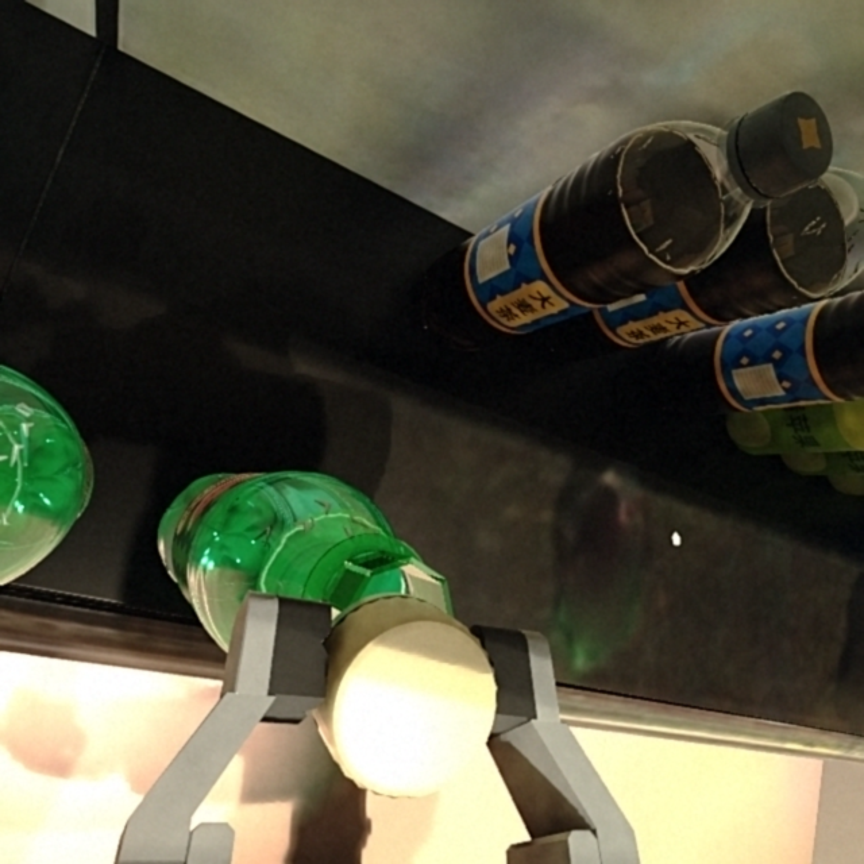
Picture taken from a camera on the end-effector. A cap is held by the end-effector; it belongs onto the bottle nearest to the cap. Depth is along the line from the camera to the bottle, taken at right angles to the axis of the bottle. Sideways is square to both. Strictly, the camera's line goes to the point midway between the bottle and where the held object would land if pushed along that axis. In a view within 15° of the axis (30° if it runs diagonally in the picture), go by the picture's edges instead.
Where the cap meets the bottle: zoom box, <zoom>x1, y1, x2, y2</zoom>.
<zoom>170, 444, 590, 864</zoom>
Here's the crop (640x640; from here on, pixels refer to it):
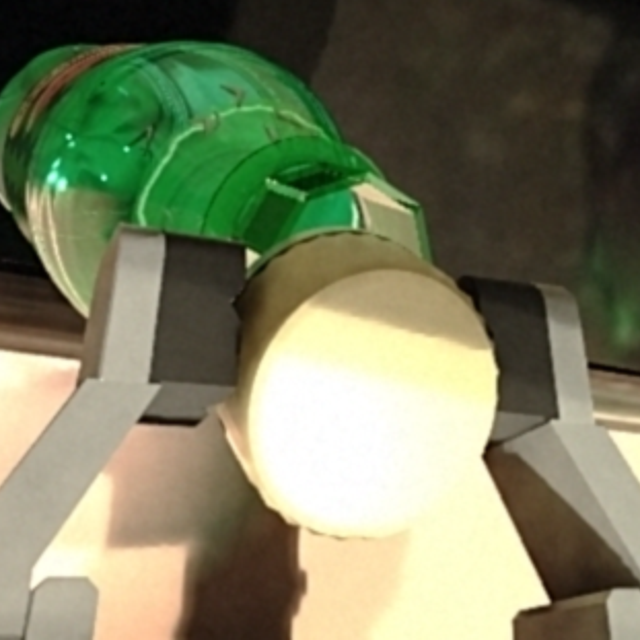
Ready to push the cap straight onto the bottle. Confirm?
Not yet. Swing the cap's back end 5° up in the image and 5° away from the camera, pivoting on its leading end. Shift the cap 10.2 mm up in the image and 1.1 mm away from the camera. Then slide it straight on.
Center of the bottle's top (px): [352, 267]
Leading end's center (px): [330, 349]
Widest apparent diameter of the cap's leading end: 258 px
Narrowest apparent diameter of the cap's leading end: 225 px
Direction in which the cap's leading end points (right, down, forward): [-0.34, 0.05, 0.94]
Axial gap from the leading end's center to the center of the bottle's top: 7.4 mm
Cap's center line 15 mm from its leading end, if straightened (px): [383, 385]
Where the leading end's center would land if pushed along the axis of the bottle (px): [308, 334]
